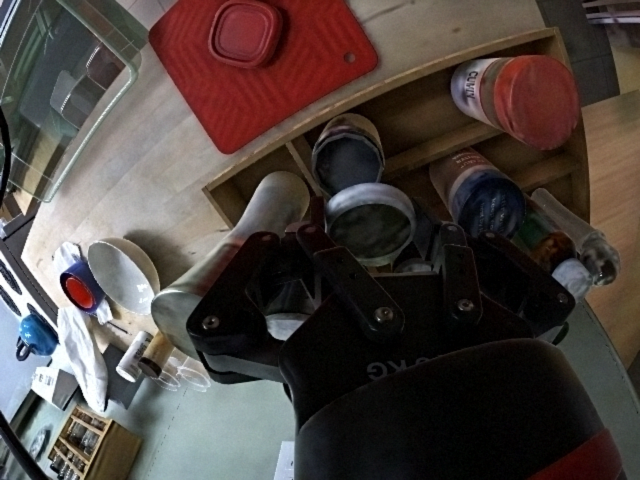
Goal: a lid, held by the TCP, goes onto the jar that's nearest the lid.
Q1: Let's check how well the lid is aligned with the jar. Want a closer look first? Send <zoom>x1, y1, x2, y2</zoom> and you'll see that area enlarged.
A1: <zoom>250, 100, 440, 290</zoom>
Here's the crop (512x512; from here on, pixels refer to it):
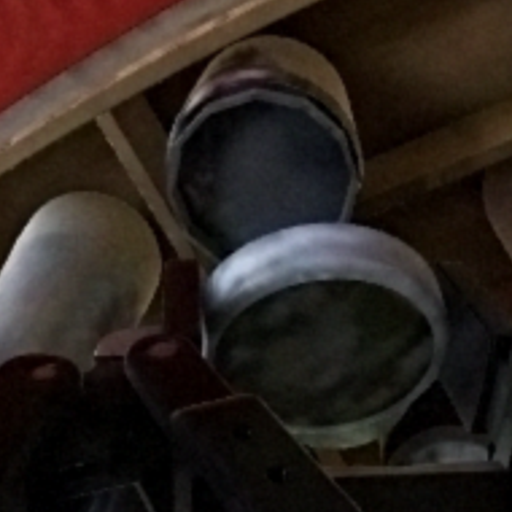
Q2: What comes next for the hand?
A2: Tilt the lid's back end 6 degrees left and 18 degrees toward the camera, pivoting on its leading end. Shift the lid 14 mm left and 17 mm toward the camera. Then push it straight on.
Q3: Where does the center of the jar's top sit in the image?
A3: [261, 188]
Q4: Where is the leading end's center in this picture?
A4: [318, 319]
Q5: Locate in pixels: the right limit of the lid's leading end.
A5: [440, 316]
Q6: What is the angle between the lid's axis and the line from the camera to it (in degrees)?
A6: 47 degrees
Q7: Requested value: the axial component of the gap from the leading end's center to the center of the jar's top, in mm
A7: 37 mm
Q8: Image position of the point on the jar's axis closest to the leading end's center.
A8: [253, 243]
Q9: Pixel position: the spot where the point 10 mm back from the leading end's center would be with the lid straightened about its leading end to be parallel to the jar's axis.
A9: [319, 342]
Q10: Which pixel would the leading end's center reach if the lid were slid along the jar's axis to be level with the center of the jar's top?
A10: [315, 252]
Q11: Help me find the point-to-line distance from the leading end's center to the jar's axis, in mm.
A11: 22 mm
